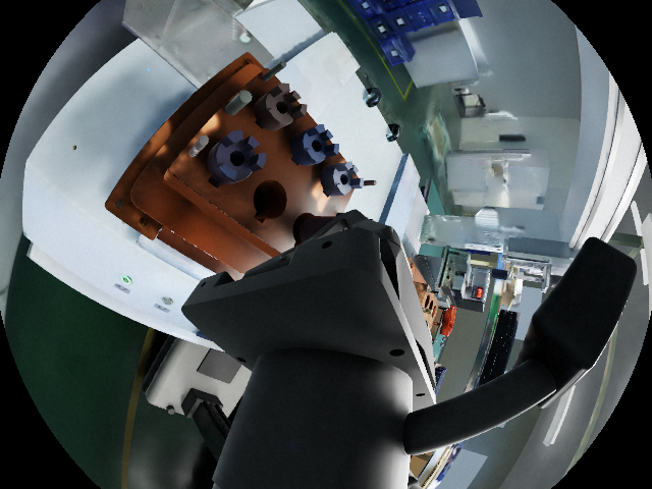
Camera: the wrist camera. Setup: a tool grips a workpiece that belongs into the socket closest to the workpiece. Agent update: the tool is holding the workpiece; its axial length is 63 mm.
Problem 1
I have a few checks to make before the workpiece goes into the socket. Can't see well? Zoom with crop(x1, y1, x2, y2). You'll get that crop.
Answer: crop(250, 170, 360, 280)
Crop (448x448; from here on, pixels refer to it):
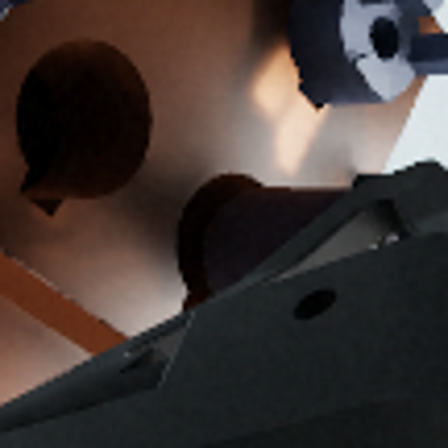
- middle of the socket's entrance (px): [229, 253]
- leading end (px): [262, 257]
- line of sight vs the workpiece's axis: 34°
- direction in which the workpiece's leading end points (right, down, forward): [-0.59, -0.11, 0.80]
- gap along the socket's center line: 6.7 mm
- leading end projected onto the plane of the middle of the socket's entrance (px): [240, 255]
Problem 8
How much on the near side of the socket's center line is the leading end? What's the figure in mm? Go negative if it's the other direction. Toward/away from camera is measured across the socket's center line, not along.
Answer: -2.8
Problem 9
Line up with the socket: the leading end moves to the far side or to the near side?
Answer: near side
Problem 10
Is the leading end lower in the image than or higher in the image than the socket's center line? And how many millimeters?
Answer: 0.1 mm lower
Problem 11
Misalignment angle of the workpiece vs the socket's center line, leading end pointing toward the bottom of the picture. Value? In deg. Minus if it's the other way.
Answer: -1
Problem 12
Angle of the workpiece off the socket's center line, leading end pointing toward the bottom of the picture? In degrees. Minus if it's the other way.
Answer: -1
